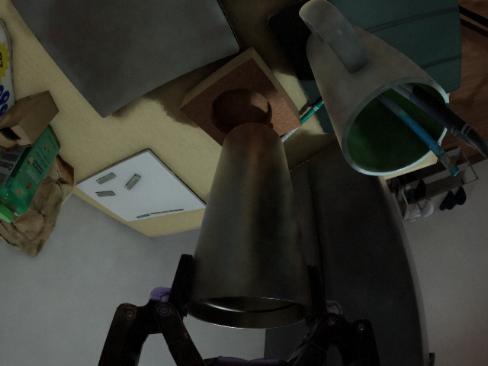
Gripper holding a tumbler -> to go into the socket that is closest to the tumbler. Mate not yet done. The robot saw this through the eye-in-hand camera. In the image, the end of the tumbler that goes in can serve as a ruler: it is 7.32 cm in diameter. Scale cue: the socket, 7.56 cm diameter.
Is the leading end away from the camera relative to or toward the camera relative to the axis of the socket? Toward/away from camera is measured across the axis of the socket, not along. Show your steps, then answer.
Leading end at [253, 149], socket at [241, 115]
Gap along the axis ≈ 30.8 mm
Pushed straight in, it lands at [253, 132]
Its miss has a component of 17.0 px away from the camera
Scale that way ≈ 0.61 px/mm
Offset = 17.0 / 0.61 = 27.9 mm
Final answer: Away
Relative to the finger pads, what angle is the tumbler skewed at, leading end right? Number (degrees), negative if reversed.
-1
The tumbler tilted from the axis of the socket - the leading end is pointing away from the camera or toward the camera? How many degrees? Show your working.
If it were straight, the tumbler would be seen about 45° from end-on
It's seen about 32° from end-on
Its tail end leans 45 - 32 = 13° toward the camera, so its leading end points away from the camera
Final answer: 13° away
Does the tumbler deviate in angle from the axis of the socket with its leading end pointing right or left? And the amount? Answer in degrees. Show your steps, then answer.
Leading end at [253, 149]
50 mm back along its center line: [252, 174]
If it were straight, that would be at [252, 182]
The difference has a component of 1.0 px left
At about 0.96 px/mm, that's 1.0 / 0.96 = 1.0 mm
Its tail end leans asin(1.0 / 50) = 1° that way, so its leading end points right
Final answer: 1° right
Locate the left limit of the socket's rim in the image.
[210, 114]
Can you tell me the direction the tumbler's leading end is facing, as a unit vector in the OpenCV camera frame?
[0.05, -0.65, 0.76]
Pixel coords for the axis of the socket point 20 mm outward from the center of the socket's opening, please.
[240, 125]
